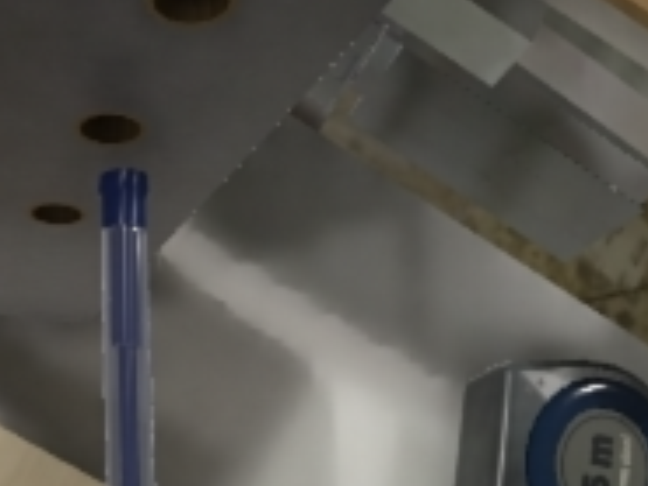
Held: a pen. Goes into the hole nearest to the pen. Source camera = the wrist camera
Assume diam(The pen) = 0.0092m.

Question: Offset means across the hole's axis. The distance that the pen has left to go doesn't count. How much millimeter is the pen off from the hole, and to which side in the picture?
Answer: 2.4 mm to the right

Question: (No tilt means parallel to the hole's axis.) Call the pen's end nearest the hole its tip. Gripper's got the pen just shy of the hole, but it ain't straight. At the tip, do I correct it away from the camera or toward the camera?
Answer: Away

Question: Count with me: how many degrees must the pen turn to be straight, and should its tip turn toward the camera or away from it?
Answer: 4 degrees, away from the camera.

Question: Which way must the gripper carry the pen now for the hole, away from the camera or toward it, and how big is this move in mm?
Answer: Toward the camera, 7.2 mm.

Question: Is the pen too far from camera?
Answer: Yes

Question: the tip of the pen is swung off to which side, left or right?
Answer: left
